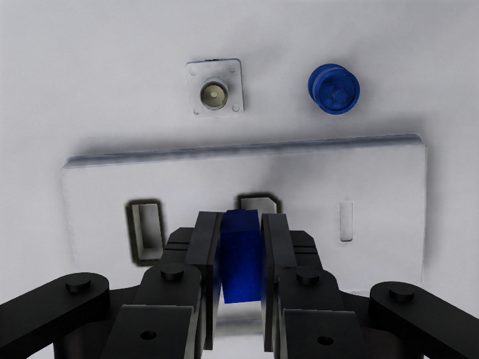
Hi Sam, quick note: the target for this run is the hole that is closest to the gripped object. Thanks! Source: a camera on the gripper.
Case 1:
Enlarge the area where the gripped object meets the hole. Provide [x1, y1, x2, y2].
[190, 170, 330, 310]
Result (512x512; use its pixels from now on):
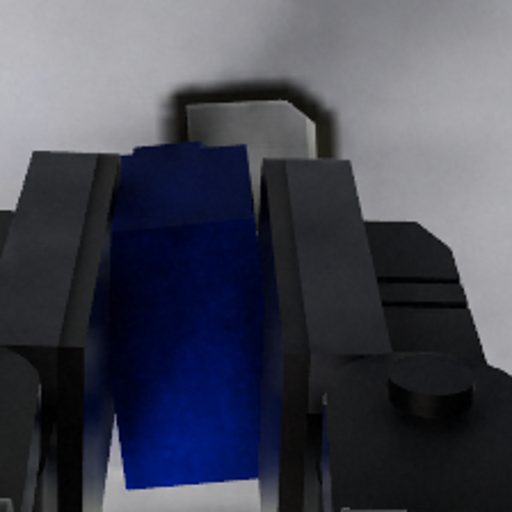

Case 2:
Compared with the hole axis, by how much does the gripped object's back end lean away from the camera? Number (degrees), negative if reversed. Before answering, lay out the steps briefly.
If it were straight, the gripped object would be seen about 22° from end-on
It's seen about 21° from end-on
Its back end leans 22 - 21 = 1° toward the camera, so its leading end points away from the camera
Answer: -1

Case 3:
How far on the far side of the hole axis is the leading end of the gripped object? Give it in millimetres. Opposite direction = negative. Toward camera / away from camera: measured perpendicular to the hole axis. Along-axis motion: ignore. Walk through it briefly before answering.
Leading end at (189, 233), hole at (256, 207)
Gap along the axis ≈ 6.6 mm
Pushed straight in, it lands at (188, 205)
Its miss has a component of 6.7 px toward the camera
Scale that way ≈ 10.43 px/mm
Offset = 6.7 / 10.43 = 0.6 mm
Answer: -0.6

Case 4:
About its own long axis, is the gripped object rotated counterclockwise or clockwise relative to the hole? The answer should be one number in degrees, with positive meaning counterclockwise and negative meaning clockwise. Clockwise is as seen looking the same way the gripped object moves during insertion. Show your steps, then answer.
Across its leading end, its midline runs from (143, 238) to (234, 228)
Matched to the hole, that would run from (143, 236) to (234, 230)
So it's rolled about 3° counterclockwise
Answer: 3

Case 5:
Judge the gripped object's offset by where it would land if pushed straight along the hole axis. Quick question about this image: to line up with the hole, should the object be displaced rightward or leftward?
It should be displaced rightward.

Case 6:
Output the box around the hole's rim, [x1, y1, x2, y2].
[187, 101, 323, 310]

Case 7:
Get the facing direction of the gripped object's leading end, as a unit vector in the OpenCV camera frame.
[0.00, -0.27, 0.96]

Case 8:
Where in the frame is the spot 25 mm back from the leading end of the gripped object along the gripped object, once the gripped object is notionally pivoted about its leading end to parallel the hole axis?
(192, 362)

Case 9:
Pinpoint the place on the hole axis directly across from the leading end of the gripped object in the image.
(260, 235)
